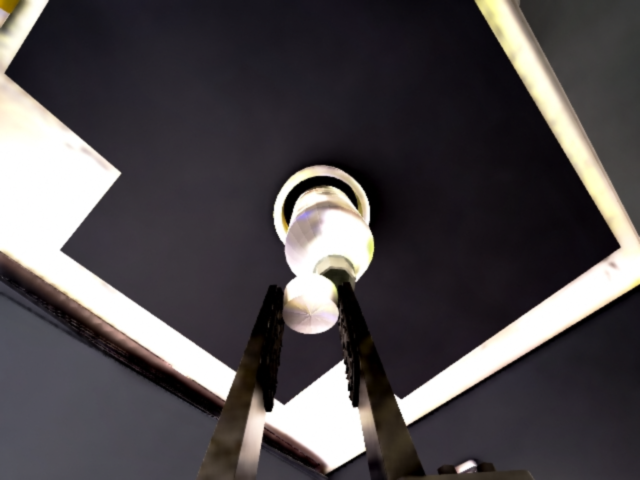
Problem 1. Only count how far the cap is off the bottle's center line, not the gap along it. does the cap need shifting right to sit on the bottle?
yes
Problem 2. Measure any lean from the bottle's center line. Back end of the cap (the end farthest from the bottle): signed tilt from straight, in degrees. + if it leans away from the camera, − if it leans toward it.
11.7°
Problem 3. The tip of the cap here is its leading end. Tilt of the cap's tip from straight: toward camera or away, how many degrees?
Toward, 11.7°
